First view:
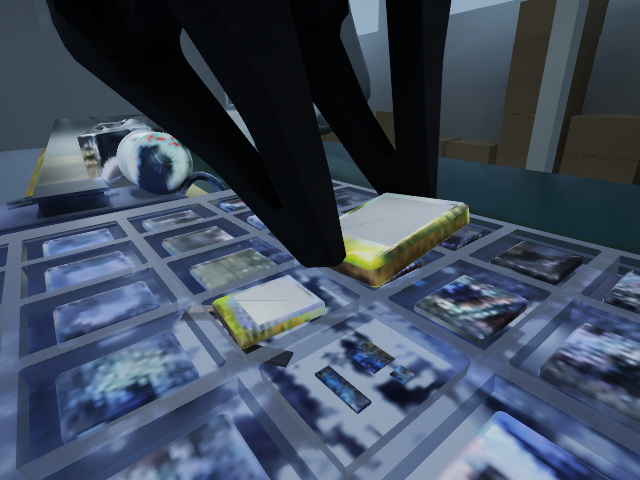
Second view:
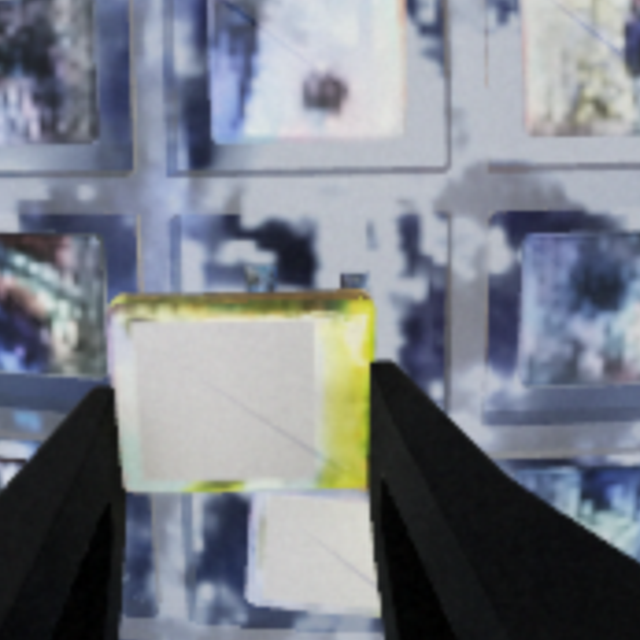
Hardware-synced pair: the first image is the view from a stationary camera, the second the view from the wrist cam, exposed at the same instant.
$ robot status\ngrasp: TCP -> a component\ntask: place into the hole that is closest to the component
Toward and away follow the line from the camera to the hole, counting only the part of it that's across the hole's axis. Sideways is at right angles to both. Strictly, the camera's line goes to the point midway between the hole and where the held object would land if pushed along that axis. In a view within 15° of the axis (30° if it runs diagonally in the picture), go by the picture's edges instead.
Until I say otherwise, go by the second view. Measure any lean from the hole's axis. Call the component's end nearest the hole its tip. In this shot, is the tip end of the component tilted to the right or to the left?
It's tilted to the left.

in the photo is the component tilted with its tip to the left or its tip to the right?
left

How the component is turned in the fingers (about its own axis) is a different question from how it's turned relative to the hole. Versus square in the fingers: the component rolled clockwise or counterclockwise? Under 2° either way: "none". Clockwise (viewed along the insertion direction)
none

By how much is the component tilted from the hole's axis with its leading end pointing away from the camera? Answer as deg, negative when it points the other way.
-1

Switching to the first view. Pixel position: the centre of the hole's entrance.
(364, 363)

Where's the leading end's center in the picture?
(383, 241)

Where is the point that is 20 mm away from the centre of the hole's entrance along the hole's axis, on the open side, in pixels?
(365, 300)

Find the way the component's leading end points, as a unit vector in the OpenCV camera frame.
[0.23, 0.88, 0.41]

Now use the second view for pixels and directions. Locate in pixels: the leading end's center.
(243, 386)

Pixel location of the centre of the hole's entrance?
(309, 323)

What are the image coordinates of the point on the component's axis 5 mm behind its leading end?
(243, 403)

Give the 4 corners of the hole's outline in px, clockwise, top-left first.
(167, 213), (453, 211), (449, 427), (176, 421)

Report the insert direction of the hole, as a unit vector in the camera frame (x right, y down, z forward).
[0.19, -0.05, 0.98]

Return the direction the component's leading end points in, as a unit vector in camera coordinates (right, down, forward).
[0.02, -0.14, 0.99]

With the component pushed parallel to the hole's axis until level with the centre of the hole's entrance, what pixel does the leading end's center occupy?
(280, 316)

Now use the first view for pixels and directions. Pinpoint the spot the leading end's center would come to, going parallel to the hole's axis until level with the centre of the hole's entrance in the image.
(379, 357)
